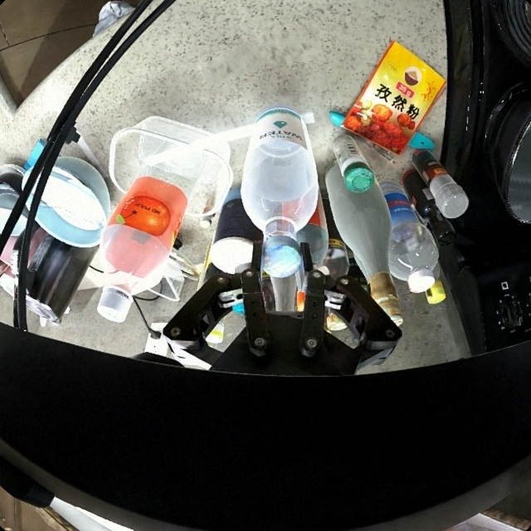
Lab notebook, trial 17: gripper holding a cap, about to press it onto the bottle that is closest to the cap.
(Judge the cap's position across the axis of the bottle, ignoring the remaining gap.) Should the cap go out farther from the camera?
No

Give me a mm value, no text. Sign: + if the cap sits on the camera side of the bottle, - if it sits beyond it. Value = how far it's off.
-5.8

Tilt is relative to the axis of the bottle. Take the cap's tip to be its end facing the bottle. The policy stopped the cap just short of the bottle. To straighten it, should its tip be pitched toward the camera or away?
Its tip should be pitched toward the camera.
